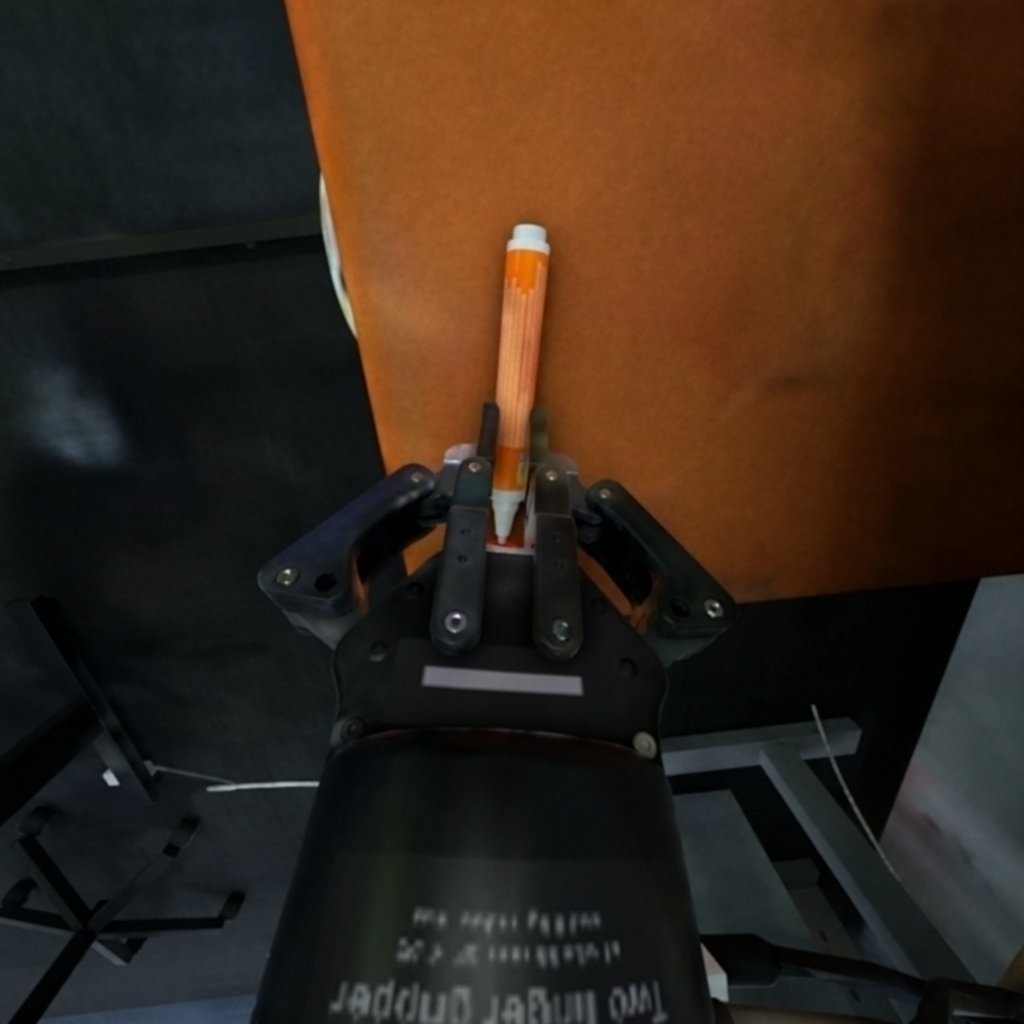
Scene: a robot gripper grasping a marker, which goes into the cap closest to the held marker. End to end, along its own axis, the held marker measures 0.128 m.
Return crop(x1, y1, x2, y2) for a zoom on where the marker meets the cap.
crop(440, 470, 540, 570)
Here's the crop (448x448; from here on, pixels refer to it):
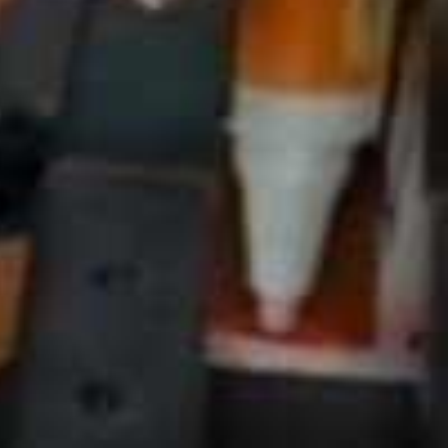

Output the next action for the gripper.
It's lined up and straight, so guide it straight in.
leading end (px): (277, 329)
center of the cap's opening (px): (275, 344)
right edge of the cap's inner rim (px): (334, 349)
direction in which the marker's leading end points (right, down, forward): [-0.09, 0.93, 0.35]
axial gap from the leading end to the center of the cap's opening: 1.1 mm
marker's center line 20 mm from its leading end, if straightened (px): (294, 155)
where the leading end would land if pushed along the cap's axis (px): (276, 337)
